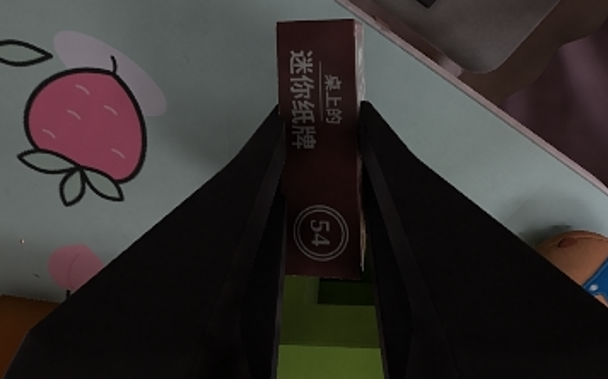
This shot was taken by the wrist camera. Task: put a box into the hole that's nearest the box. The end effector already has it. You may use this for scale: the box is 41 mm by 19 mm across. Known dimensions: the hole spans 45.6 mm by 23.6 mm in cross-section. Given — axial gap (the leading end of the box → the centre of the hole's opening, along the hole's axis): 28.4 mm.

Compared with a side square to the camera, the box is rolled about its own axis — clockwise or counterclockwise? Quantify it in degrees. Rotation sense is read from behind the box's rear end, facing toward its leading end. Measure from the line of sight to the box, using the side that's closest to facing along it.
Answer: Clockwise, 8 deg
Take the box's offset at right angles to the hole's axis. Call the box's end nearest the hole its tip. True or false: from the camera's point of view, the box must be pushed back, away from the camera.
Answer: True
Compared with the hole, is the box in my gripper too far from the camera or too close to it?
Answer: It's too close to the camera.
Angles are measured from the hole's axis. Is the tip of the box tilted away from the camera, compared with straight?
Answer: No
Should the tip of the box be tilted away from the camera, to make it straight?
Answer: Yes
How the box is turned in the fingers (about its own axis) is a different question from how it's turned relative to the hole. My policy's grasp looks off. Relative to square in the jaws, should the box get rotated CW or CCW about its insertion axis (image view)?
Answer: CCW
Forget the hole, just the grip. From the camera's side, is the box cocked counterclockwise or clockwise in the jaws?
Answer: clockwise
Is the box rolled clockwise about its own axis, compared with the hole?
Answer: Yes
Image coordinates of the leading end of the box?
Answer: (332, 237)
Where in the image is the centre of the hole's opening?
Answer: (342, 251)
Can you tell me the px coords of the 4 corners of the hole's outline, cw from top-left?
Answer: (315, 211), (372, 211), (378, 306), (303, 303)
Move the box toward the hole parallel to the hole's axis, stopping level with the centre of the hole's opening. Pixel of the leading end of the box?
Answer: (335, 318)
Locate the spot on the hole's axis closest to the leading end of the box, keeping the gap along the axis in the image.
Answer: (339, 182)
